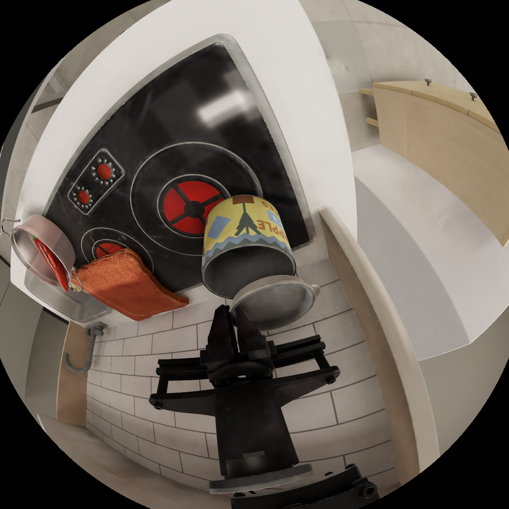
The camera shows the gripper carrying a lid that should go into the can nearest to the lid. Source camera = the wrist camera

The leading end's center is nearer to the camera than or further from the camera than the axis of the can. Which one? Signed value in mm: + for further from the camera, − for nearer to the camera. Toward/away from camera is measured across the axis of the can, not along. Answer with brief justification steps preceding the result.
Leading end at (270,300), can at (249,277)
Gap along the axis ≈ 7.0 mm
Pushed straight in, it lands at (269,292)
Its miss has a component of 18.3 px further from the camera
Scale that way ≈ 0.73 px/mm
Offset = 18.3 / 0.73 = 25.1 mm
=> +25.1
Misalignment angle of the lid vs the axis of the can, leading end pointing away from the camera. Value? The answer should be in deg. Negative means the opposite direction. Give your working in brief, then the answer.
If it were straight, the lid would be seen about 64° from end-on
It's seen about 58° from end-on
Its back end leans 64 - 58 = 6° nearer to the camera, so its leading end points further from the camera
=> +6
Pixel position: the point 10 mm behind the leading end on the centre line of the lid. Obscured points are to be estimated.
(273,311)
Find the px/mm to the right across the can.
1.5
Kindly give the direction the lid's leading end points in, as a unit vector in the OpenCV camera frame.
[-0.19, -0.66, 0.73]
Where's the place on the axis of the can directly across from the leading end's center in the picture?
(250,286)
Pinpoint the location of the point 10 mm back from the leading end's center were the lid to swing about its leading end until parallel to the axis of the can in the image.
(272,312)
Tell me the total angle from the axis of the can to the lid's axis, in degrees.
7 degrees
